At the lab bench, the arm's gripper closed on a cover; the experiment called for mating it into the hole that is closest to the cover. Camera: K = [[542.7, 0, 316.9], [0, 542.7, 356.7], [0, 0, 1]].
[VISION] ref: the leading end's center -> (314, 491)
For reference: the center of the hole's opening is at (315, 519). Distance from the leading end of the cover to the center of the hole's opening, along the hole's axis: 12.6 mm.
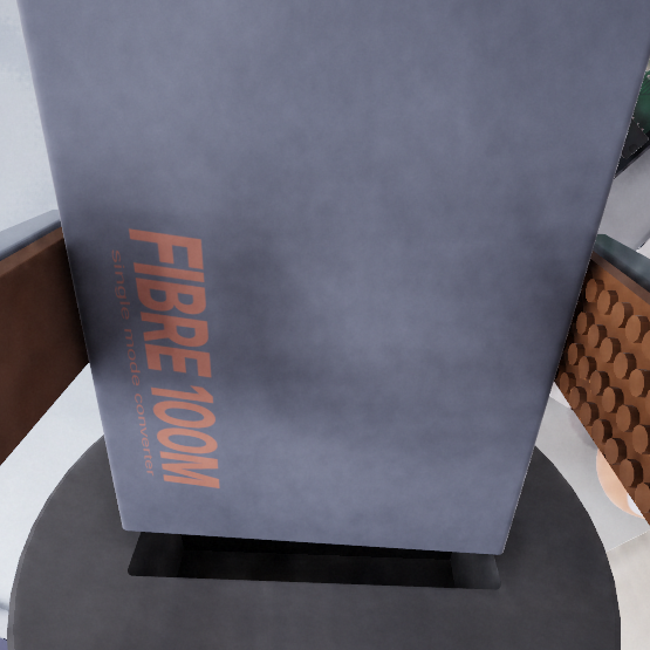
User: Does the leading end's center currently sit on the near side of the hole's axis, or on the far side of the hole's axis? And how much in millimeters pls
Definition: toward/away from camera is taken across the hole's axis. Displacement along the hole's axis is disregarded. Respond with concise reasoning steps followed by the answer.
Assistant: Leading end at (314, 491), hole at (315, 519)
Gap along the axis ≈ 12.6 mm
Pushed straight in, it lands at (314, 530)
Its miss has a component of 11.4 px to the near side
Scale that way ≈ 3.77 px/mm
Offset = 11.4 / 3.77 = 3.0 mm
Answer: Near side, 3.0 mm

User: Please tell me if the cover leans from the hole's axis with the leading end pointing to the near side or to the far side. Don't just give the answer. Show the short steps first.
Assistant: If it were straight, the cover would be seen about 41° from end-on
It's seen about 46° from end-on
Its rear end leans 46 - 41 = 5° to the far side, so its leading end points to the near side
Answer: Near side

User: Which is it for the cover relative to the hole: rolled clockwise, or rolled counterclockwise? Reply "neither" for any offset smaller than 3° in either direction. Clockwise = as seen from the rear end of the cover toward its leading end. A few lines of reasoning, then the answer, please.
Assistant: Across its leading end, its midline runs from (143, 481) to (489, 502)
Matched to the hole, that would run from (142, 483) to (488, 500)
So it's rolled about 1° clockwise
Answer: neither

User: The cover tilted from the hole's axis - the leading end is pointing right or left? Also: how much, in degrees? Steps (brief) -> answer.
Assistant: Leading end at (314, 491)
50 mm back along its center line: (324, 257)
If it were straight, that would be at (317, 269)
The difference has a component of 7.0 px right
At about 6.45 px/mm, that's 7.0 / 6.45 = 1.1 mm
Its rear end leans asin(1.1 / 50) = 1° that way, so its leading end points left
Answer: Left, 1°

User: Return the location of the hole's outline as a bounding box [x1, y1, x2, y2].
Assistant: [125, 462, 503, 590]

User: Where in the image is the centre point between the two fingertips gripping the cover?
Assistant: (325, 267)

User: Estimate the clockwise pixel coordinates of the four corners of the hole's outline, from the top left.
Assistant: (165, 462), (472, 472), (503, 590), (125, 575)

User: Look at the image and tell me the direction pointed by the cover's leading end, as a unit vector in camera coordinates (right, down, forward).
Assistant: [-0.03, 0.87, 0.50]

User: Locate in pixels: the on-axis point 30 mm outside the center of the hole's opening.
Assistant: (317, 417)
